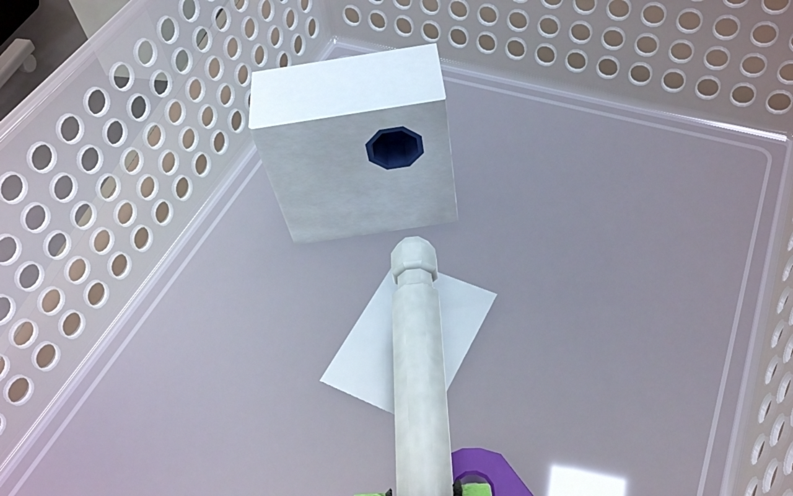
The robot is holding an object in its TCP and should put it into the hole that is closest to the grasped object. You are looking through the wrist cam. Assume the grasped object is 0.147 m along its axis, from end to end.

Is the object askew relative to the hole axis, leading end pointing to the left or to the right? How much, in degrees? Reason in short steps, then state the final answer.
Leading end at (413, 245)
50 mm back along its center line: (421, 410)
If it were straight, that would be at (433, 412)
The difference has a component of 11.2 px to the left
At about 4.28 px/mm, that's 11.2 / 4.28 = 2.6 mm
Its back end leans asin(2.6 / 50) = 3° that way, so its leading end points to the right
Answer: 3 degrees right
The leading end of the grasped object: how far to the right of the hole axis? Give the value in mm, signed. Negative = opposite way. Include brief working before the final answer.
Leading end at (413, 245), hole at (394, 148)
Gap along the axis ≈ 34.7 mm
Pushed straight in, it lands at (402, 156)
Its miss has a component of 7.1 px to the right
Scale that way ≈ 3.31 px/mm
Offset = 7.1 / 3.31 = 2.1 mm
Answer: +2.1
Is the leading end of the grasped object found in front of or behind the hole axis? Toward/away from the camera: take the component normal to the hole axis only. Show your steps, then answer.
Leading end at (413, 245), hole at (394, 148)
Gap along the axis ≈ 34.7 mm
Pushed straight in, it lands at (402, 156)
Its miss has a component of 8.7 px away from the viewer
Scale that way ≈ 2.37 px/mm
Offset = 8.7 / 2.37 = 3.7 mm
Answer: Behind
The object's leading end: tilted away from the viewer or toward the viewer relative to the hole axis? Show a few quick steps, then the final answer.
If it were straight, the object would be seen about 52° from end-on
It's seen about 50° from end-on
Its back end leans 52 - 50 = 2° toward the viewer, so its leading end points away from the viewer
Answer: Away
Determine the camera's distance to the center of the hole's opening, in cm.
22.6 cm
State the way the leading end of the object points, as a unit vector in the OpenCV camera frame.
[-0.02, -0.77, 0.64]
